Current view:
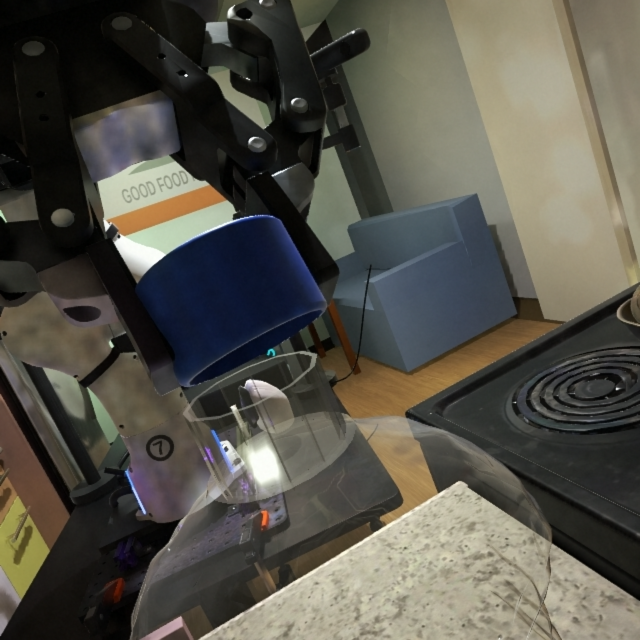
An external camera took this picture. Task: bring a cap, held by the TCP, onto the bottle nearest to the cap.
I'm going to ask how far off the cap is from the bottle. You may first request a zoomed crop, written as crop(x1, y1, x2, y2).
crop(100, 220, 440, 560)
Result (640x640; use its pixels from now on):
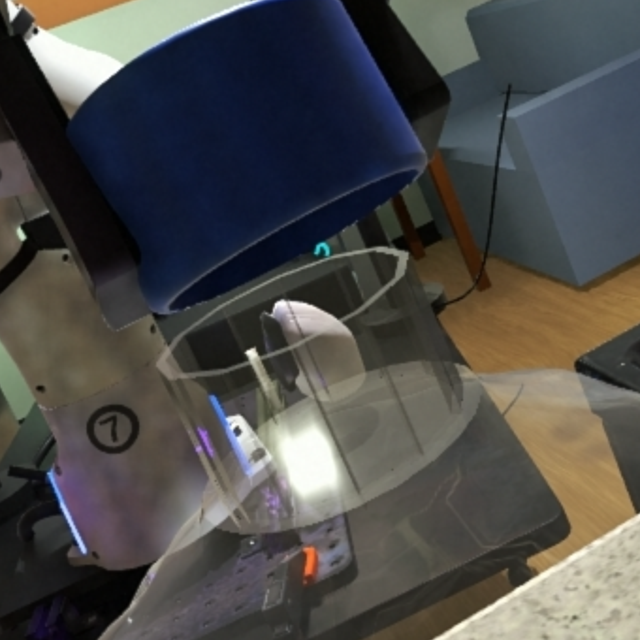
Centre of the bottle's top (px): (284, 307)
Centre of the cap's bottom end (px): (296, 240)
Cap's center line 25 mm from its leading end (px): (208, 82)
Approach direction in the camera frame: [0.37, 0.91, 0.20]
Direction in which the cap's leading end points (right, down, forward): [0.49, 0.86, -0.10]
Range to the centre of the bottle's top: 13.6 cm
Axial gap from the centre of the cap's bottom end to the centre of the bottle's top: 7 mm
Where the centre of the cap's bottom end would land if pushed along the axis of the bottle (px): (317, 288)
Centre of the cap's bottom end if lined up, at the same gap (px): (262, 259)
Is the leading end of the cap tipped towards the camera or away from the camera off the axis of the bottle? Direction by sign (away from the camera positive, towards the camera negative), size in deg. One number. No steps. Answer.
-19
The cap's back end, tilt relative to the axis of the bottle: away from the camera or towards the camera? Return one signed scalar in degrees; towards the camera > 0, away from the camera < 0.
-19
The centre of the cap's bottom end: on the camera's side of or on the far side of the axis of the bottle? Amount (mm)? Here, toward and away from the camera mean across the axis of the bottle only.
Far side, 2 mm
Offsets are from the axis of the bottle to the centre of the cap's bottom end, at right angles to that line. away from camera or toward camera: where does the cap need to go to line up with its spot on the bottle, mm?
toward camera, 2 mm
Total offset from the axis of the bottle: 5 mm
